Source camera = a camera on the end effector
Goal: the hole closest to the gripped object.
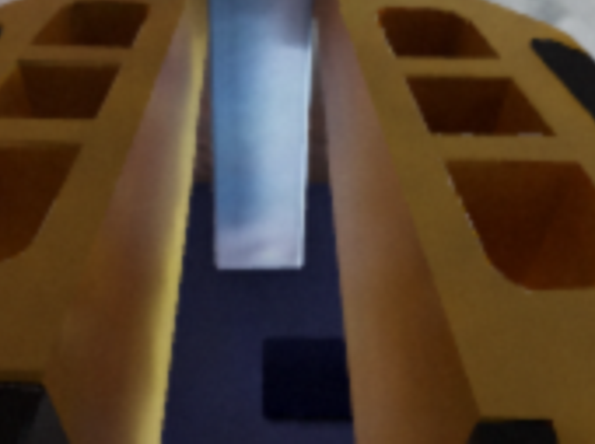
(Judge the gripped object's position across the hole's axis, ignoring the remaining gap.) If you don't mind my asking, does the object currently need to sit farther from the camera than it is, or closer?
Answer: closer
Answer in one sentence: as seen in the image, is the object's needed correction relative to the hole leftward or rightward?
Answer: Its needed correction is rightward.
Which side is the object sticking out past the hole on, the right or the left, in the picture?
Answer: left
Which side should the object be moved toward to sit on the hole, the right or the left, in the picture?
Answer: right
